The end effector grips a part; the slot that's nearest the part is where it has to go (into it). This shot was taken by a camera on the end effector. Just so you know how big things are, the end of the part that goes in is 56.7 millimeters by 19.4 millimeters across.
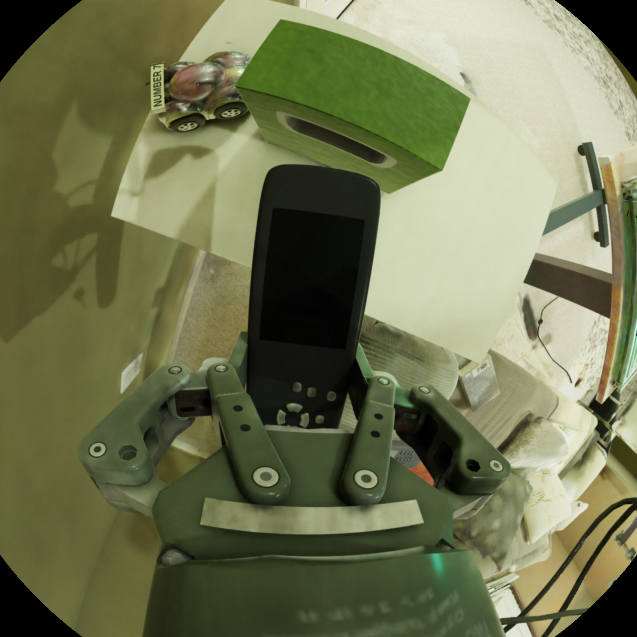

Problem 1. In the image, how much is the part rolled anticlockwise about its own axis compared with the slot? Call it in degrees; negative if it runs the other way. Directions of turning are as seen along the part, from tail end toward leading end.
-0.5
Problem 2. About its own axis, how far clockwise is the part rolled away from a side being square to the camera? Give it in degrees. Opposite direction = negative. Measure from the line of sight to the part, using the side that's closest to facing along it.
0.9
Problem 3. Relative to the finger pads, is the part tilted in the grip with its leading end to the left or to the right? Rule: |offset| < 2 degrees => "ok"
ok
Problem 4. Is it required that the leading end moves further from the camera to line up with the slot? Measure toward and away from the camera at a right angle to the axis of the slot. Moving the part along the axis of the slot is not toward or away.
Yes
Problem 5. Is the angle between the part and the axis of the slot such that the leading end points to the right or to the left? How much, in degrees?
Left, 15.9 degrees
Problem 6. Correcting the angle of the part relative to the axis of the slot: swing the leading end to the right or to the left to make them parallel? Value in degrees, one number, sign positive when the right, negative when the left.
15.9
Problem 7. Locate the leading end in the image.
(325, 167)
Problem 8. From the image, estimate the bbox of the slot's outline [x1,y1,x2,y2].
[285, 115, 387, 163]
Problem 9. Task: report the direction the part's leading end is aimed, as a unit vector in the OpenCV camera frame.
[0.13, -0.94, -0.31]
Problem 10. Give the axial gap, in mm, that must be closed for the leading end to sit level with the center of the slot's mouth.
23 mm
